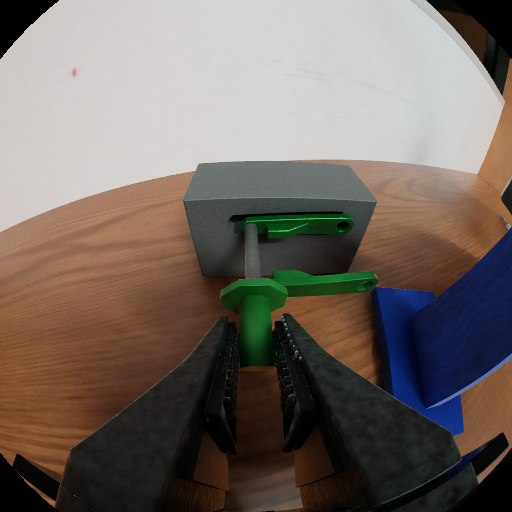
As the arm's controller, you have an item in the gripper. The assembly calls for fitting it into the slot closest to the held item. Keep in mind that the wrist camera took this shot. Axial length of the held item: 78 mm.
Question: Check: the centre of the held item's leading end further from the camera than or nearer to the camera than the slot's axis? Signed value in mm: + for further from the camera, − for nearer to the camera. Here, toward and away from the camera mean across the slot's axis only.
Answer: -0.3
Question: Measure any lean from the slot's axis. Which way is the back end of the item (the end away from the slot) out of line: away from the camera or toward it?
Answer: Away from the camera
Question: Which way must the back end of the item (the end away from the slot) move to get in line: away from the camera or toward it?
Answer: Toward it
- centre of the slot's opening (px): (289, 223)
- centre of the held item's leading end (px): (299, 222)
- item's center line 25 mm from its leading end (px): (307, 255)
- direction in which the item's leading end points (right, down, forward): [-0.05, -0.78, 0.62]
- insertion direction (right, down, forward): [-0.03, -0.73, 0.68]
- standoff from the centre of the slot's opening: 1.3 mm
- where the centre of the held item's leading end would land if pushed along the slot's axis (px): (299, 220)
